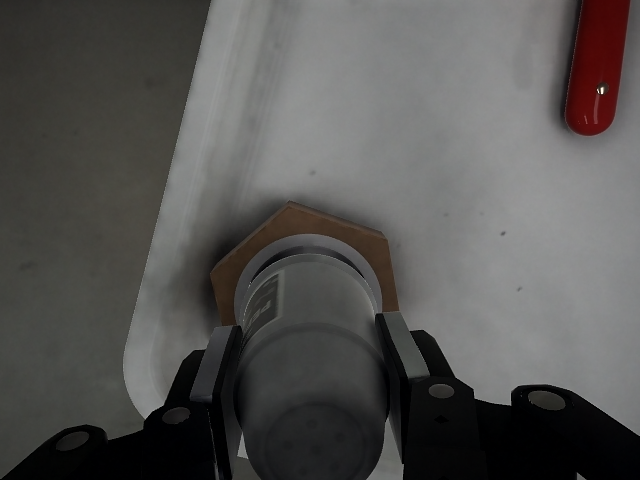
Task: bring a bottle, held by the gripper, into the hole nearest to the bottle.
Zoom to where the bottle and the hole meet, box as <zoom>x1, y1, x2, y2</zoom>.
<zoom>130, 170, 440, 480</zoom>
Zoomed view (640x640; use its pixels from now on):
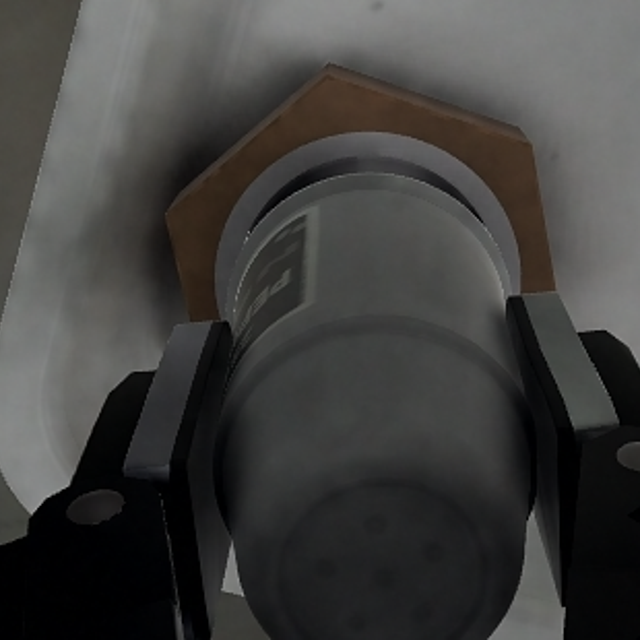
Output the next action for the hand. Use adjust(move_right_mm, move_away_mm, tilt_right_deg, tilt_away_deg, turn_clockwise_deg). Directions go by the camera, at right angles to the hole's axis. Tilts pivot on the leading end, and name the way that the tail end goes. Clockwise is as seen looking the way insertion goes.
adjust(-0.2, 2.5, -1, 0, 0)
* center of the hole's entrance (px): (368, 282)
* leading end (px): (369, 308)
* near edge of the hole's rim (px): (366, 155)
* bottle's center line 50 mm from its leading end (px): (376, 461)
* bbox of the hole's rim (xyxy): [238, 155, 497, 402]
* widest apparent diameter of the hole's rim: 259 px
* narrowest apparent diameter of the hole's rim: 245 px
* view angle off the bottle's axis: 20 degrees
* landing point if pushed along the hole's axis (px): (369, 268)
